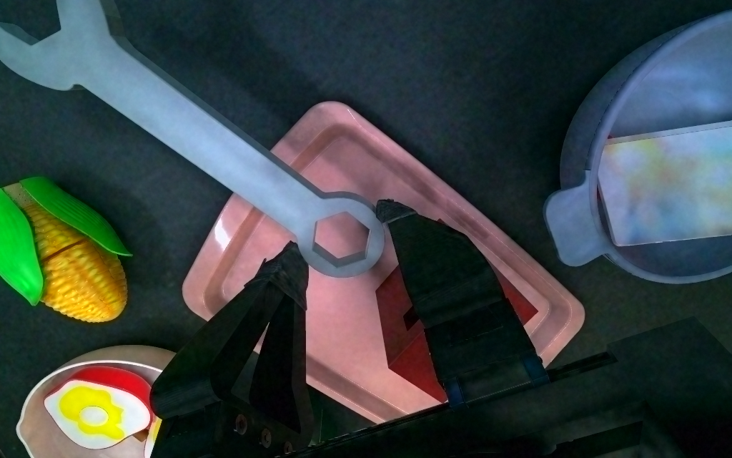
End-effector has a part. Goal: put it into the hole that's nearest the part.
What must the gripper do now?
Twist the part 6° counterclockwise, as seen from its tail end. Shift the part 2.2 mm up in the image and 4.3 mm closer to the camera. Then guide it straight in.
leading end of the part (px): (374, 259)
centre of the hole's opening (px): (431, 295)
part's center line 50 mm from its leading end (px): (282, 191)
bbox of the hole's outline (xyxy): [402, 259, 463, 331]
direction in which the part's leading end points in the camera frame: [0.77, 0.58, 0.25]
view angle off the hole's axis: 62°
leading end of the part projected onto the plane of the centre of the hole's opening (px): (425, 296)
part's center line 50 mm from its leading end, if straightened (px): (282, 191)
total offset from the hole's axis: 4.8 mm
